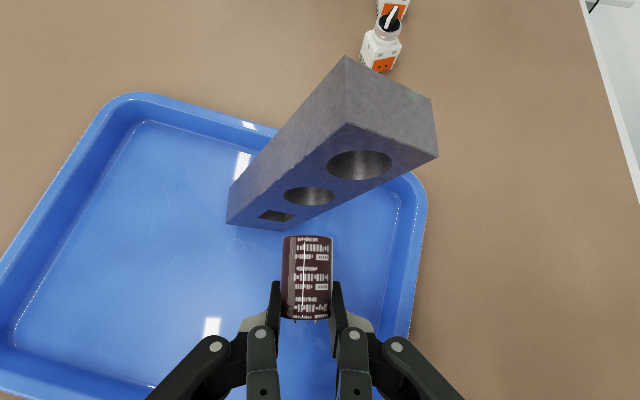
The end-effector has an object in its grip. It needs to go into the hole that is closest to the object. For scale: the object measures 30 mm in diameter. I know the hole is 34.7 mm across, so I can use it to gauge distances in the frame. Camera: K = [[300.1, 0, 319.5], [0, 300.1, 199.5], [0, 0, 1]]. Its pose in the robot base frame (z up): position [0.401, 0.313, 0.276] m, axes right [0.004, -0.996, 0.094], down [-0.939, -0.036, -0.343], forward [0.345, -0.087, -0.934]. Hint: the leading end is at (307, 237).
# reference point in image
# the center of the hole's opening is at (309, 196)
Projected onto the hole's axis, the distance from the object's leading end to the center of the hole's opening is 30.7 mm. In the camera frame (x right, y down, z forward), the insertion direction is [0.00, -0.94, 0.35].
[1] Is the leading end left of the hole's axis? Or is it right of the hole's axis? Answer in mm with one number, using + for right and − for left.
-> -0.5

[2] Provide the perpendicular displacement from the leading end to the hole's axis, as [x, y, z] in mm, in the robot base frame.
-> [0.0, -1.2, -13.0]

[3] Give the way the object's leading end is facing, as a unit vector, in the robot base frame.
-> [0.99, 0.00, 0.13]

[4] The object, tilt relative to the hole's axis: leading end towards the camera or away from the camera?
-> Towards

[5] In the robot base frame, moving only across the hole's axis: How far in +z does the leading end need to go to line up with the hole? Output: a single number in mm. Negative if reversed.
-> -13.0

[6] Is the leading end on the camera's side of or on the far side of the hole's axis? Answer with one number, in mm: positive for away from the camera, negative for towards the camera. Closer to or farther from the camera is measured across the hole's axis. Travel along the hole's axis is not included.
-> -13.1

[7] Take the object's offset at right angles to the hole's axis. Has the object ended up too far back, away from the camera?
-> No

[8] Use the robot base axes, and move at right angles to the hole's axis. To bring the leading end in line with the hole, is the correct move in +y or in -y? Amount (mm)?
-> 1.2 mm -y

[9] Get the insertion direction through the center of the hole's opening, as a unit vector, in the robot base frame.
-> [1.00, 0.00, 0.00]

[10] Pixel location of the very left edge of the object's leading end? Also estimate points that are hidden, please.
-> (282, 236)

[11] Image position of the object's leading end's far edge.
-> (307, 239)

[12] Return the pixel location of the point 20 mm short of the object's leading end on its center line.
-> (306, 272)

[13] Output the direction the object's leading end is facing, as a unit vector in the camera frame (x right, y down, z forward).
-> [0.02, -0.98, 0.22]

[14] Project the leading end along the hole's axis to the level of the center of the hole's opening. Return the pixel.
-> (308, 189)

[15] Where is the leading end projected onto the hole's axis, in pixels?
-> (308, 242)
